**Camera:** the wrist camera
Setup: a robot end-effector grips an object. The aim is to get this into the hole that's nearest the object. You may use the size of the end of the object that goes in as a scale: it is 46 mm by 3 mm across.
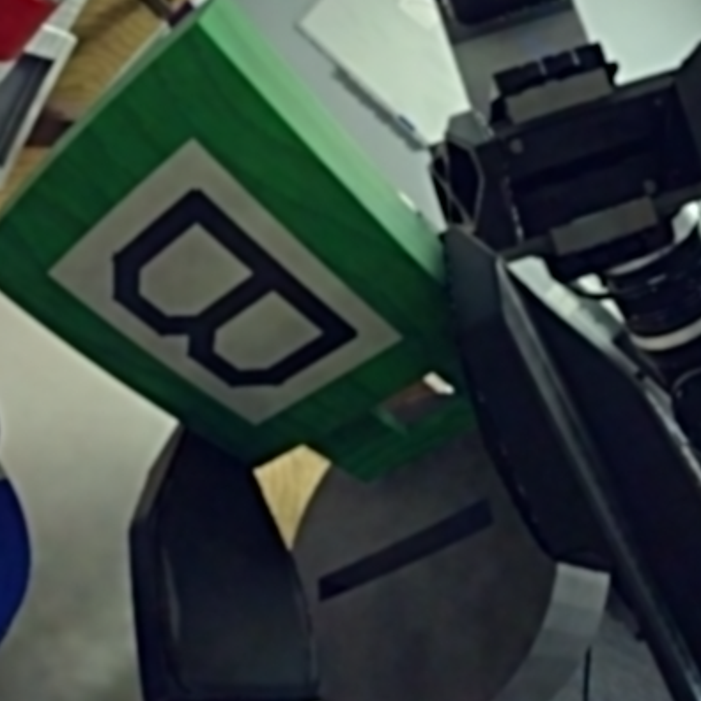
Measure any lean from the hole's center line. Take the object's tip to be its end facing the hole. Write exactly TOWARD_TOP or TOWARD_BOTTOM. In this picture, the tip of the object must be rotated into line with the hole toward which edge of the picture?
TOWARD_TOP
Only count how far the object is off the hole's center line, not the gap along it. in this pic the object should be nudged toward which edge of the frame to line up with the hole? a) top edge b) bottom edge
b
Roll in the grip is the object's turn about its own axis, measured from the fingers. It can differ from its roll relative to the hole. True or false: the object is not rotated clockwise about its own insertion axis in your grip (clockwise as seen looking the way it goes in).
False
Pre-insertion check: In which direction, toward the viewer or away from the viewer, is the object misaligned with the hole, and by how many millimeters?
Toward the viewer, 7.5 mm
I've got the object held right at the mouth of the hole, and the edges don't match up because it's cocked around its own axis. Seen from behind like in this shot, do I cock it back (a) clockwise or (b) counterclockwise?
a
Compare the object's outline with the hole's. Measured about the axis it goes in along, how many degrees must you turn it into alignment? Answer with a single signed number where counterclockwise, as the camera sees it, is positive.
-2 degrees
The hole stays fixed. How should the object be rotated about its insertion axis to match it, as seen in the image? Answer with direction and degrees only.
clockwise 2 degrees
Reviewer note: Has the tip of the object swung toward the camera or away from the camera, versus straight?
The tip has swung 5° away from the camera.
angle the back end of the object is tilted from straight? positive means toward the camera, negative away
+5°
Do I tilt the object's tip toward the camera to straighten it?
Yes.
